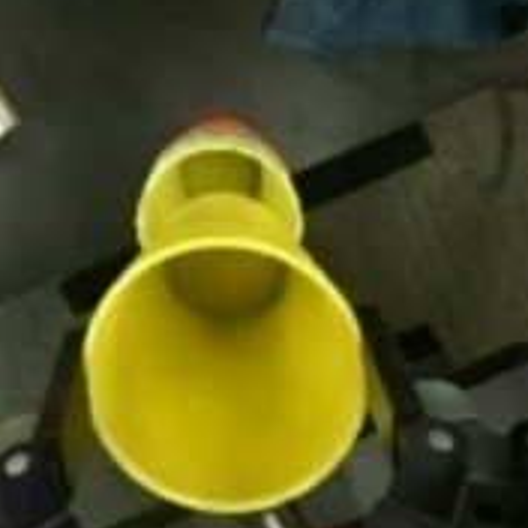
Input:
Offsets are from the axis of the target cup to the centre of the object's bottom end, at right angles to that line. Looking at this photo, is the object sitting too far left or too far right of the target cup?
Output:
It's sitting too far right.

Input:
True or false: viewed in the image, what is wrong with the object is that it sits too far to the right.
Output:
True

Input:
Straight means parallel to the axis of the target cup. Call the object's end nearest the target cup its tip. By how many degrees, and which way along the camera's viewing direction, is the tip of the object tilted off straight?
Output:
2° away from the camera

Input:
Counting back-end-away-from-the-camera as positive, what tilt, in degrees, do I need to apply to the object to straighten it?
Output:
2 degrees
